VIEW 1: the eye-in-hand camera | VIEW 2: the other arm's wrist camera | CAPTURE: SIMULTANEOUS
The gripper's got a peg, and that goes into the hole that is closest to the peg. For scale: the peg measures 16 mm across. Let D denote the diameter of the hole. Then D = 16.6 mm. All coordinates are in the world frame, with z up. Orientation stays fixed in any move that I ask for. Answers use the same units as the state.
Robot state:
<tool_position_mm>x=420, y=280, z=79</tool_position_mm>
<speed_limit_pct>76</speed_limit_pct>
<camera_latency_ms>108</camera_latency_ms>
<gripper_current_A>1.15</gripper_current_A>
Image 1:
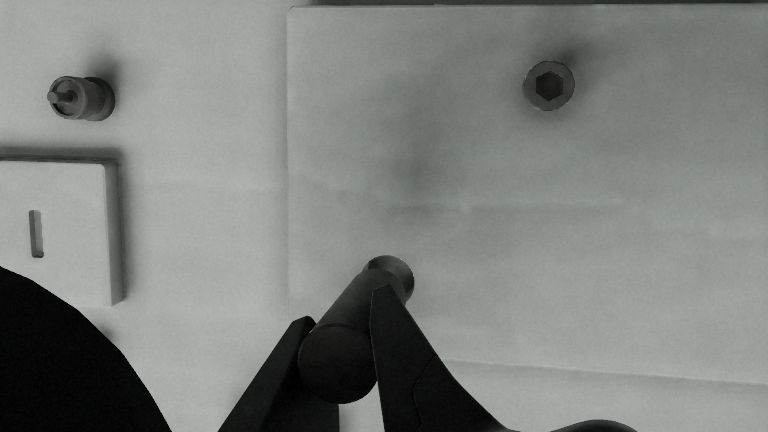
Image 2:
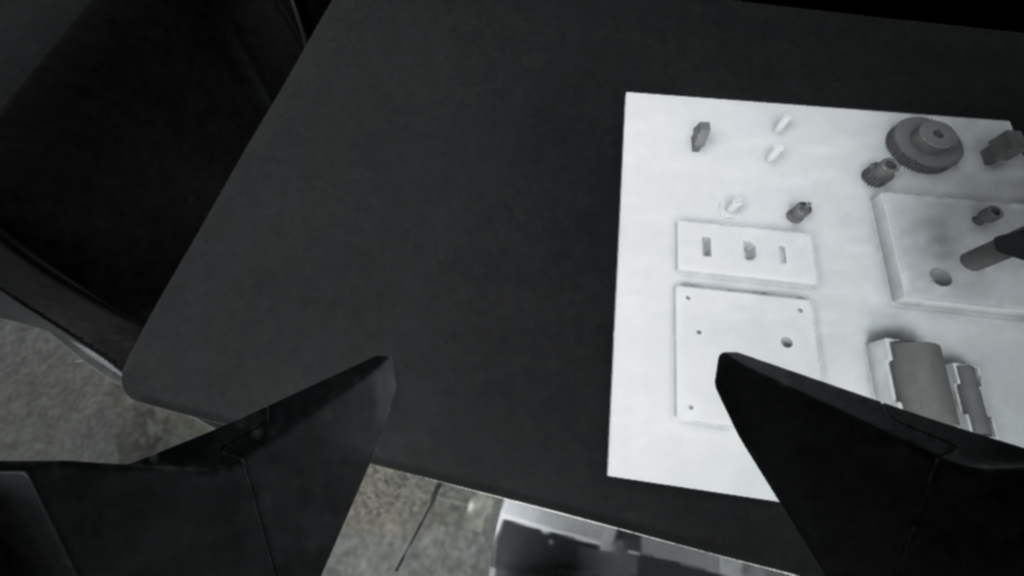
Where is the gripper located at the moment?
x=420, y=280, z=79

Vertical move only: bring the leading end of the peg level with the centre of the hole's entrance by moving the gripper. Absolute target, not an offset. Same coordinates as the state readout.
x=420, y=280, z=55

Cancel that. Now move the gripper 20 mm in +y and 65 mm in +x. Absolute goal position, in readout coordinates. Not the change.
x=485, y=300, z=79
